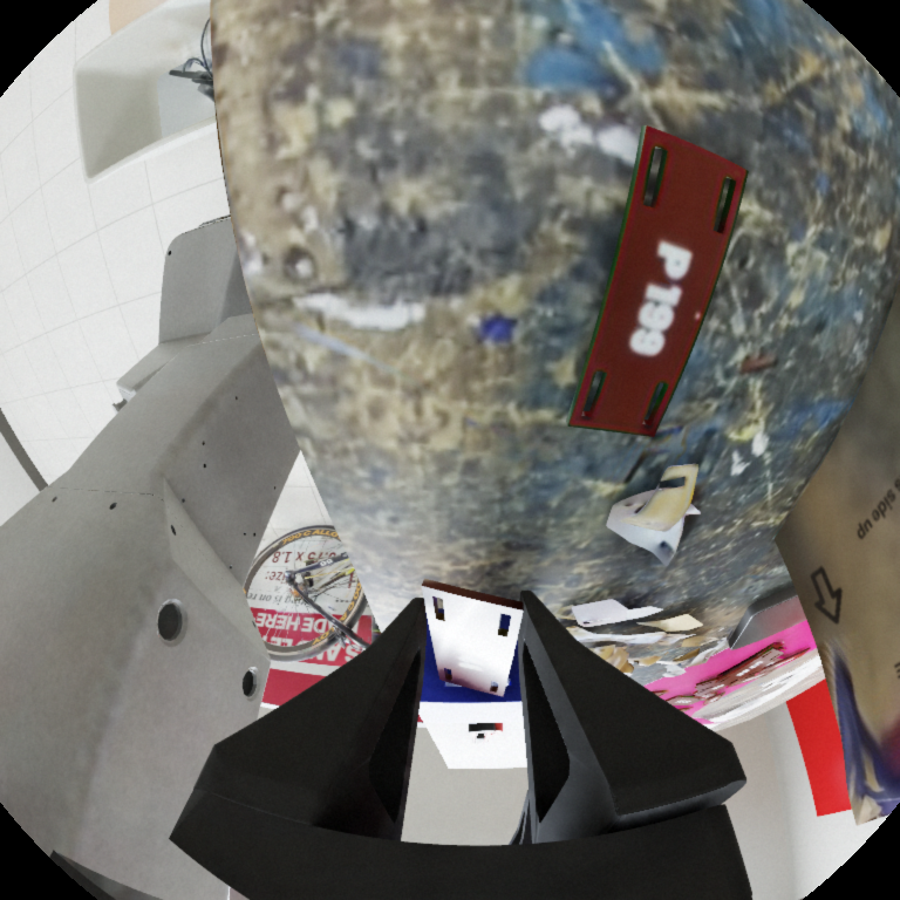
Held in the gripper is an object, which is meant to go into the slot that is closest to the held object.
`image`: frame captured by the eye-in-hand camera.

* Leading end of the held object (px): [471, 686]
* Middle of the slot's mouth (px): [478, 683]
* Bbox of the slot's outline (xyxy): [444, 678, 511, 686]
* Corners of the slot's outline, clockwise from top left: [445, 679], [510, 678], [511, 685], [444, 686]
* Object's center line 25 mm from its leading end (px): [472, 666]
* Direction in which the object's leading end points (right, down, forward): [0.04, 0.79, 0.61]
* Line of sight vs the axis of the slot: 16°
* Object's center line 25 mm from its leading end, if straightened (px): [472, 669]
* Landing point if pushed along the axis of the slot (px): [471, 687]
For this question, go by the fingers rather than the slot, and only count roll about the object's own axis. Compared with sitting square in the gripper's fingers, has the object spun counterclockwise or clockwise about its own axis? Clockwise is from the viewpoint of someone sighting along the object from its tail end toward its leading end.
Clockwise
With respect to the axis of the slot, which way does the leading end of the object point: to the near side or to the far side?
Near side
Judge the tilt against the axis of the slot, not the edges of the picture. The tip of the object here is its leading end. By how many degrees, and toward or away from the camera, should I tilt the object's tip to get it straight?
3 degrees, away from the camera.
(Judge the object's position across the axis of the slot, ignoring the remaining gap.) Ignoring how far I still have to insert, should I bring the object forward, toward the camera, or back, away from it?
I should bring it back.
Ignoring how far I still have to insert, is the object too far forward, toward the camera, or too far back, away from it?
It's too far forward.
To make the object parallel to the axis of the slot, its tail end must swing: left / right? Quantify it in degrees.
1° right
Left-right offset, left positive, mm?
2.6 mm
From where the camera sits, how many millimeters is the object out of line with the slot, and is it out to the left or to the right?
2.6 mm, to the left
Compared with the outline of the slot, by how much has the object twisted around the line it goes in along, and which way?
Clockwise, 17°.
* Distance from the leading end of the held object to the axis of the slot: 3.5 mm
